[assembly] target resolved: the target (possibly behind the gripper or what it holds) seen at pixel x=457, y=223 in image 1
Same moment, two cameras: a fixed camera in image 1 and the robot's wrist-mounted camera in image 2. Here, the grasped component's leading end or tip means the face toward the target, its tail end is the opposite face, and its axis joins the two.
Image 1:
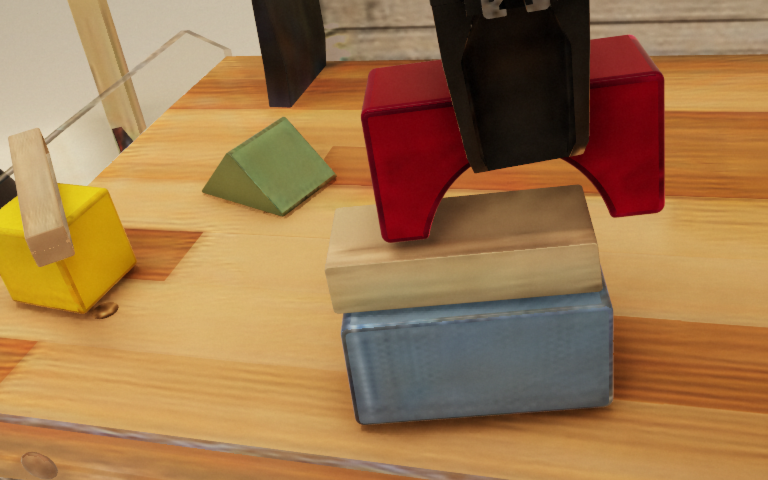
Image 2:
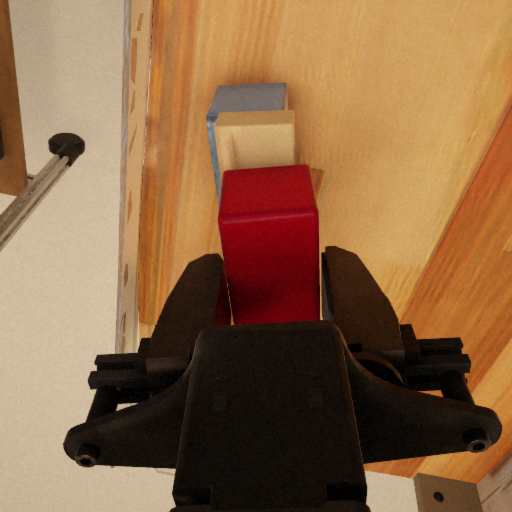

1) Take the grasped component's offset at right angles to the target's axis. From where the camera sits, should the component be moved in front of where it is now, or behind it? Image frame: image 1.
in front

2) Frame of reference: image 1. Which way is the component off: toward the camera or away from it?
Away from the camera, 4.0 mm.

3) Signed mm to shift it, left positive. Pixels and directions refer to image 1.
13.7 mm

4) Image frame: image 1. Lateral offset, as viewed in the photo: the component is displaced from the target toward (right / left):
Right

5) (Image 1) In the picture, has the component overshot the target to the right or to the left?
It has overshot to the right.

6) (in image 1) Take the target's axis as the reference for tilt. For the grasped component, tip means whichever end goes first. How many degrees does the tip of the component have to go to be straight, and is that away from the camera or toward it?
6°, away from the camera
